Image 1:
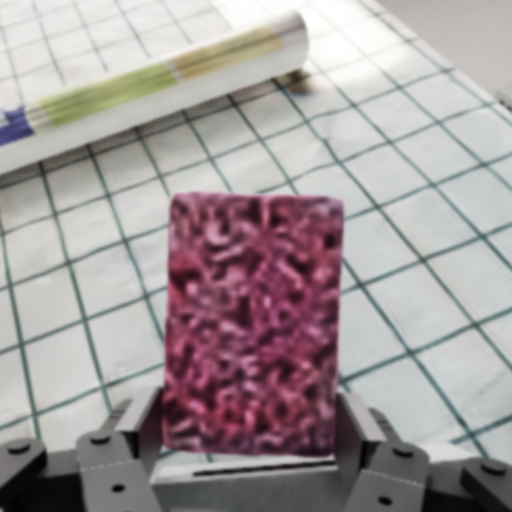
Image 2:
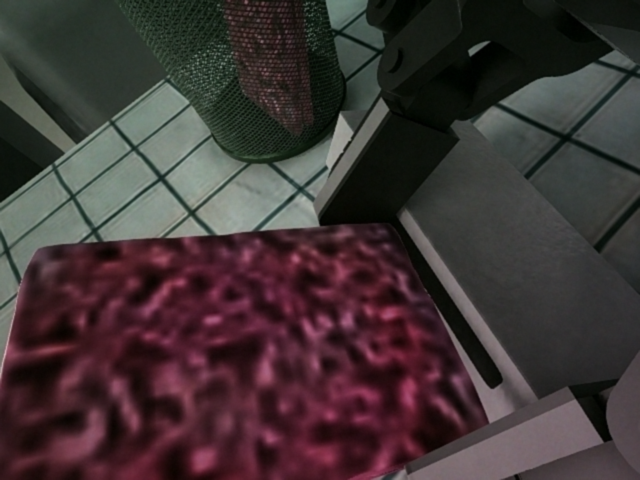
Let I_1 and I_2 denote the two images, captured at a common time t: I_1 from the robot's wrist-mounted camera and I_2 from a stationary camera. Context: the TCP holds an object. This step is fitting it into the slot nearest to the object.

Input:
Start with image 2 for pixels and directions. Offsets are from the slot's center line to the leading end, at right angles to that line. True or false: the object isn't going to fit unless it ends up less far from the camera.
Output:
False
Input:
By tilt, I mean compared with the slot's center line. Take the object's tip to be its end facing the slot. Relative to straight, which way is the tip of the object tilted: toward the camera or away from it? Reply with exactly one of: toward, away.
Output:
toward
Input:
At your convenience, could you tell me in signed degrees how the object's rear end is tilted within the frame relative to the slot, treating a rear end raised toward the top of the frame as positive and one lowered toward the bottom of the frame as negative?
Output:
+6.3°
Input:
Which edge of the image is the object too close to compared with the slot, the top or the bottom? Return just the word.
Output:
bottom
